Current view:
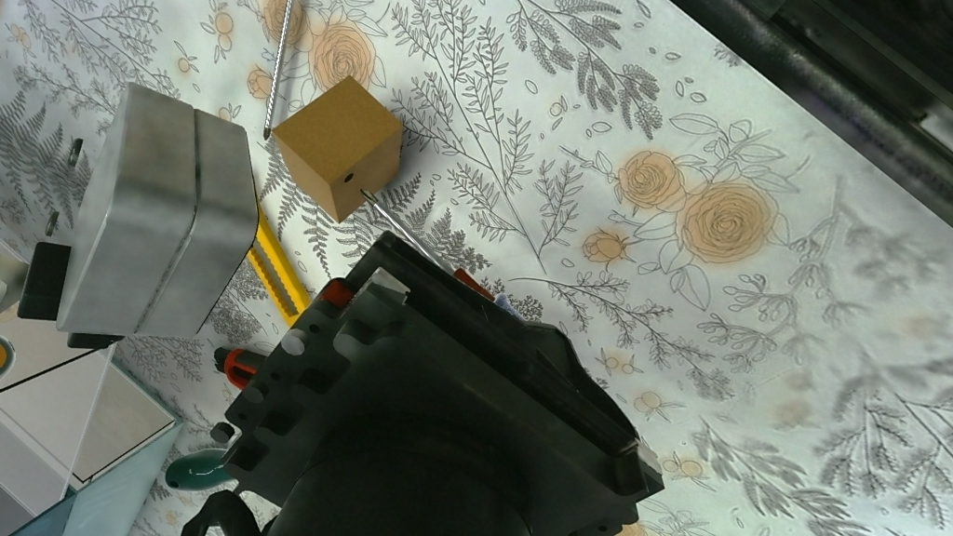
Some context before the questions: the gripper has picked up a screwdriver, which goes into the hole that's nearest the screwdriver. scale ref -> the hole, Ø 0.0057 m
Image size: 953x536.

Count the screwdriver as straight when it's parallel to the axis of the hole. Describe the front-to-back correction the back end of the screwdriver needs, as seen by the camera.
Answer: Leaning toward the camera

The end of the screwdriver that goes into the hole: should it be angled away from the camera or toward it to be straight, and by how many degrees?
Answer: Away from the camera, 4°

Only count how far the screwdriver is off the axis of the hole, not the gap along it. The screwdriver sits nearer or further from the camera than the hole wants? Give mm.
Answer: Further, 2.5 mm.

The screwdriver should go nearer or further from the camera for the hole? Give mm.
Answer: Nearer, 2.5 mm.
